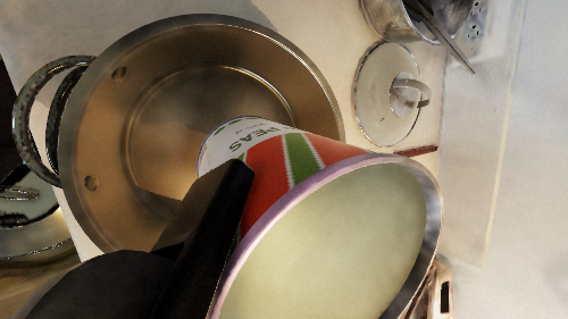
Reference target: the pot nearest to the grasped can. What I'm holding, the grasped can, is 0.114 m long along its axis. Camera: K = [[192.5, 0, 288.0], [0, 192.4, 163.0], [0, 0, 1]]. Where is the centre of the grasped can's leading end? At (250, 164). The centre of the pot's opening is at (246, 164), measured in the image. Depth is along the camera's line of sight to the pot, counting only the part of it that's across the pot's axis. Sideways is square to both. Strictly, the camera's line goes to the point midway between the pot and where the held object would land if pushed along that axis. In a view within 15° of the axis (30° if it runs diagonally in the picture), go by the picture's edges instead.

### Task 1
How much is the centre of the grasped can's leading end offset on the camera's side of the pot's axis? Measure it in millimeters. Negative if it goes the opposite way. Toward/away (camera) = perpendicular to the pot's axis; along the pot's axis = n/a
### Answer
1
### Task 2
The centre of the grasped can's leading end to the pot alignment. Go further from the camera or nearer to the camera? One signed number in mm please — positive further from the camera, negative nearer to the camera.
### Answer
1
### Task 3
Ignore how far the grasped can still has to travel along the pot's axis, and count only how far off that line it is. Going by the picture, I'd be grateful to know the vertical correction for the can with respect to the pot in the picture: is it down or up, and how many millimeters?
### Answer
Down, 1 mm
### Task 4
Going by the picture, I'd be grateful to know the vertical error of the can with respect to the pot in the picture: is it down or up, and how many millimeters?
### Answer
Up, 1 mm
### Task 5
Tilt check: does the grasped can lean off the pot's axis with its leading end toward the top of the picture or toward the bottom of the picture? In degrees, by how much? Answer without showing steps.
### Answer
up, 7°
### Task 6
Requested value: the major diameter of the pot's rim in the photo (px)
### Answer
269 px
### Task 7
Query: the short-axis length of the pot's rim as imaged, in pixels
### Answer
255 px
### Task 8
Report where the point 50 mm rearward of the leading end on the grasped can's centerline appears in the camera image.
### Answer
(272, 191)
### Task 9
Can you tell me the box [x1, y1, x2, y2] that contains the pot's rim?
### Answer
[74, 25, 342, 280]
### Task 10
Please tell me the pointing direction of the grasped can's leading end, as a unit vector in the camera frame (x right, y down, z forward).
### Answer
[-0.42, -0.29, 0.86]
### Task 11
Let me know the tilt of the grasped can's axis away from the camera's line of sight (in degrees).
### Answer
23°
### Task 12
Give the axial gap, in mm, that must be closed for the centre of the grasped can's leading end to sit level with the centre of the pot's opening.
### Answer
Hard to tell at this size: probably 7 to 25 mm. A closer look would settle it.
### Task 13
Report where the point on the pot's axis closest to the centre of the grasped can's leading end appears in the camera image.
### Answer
(250, 167)
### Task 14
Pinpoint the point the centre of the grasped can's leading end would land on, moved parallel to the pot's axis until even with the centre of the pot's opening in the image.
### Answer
(246, 162)
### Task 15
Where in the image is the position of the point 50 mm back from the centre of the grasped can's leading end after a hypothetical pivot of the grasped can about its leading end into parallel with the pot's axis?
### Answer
(275, 179)
